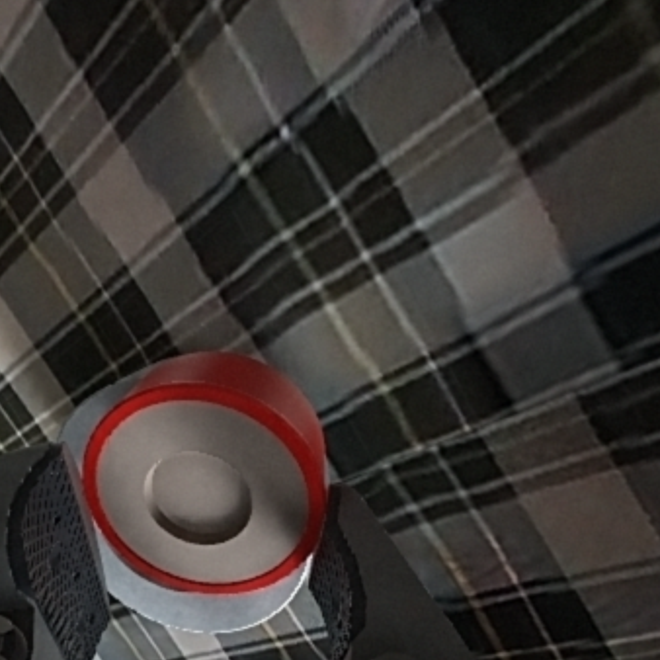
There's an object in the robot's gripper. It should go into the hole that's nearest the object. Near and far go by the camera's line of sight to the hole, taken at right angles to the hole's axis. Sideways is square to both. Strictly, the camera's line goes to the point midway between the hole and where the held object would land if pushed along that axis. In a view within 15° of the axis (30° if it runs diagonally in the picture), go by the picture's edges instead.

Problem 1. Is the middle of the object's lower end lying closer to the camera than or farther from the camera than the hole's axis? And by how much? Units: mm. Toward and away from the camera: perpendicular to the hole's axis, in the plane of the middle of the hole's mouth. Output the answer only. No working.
closer, 31.6 mm
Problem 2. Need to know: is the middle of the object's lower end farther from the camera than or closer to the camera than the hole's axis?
closer
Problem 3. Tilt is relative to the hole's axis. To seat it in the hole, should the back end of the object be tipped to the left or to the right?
left
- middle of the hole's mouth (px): x=166, y=518
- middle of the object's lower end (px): x=217, y=449
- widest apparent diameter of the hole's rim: 178 px
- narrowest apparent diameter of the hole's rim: 138 px
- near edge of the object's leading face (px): x=283, y=372
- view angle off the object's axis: 30°
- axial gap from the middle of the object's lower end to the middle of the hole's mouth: 4.4 mm
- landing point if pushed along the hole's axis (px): x=222, y=443
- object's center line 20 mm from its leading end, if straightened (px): x=187, y=482
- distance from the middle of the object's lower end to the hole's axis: 31.7 mm
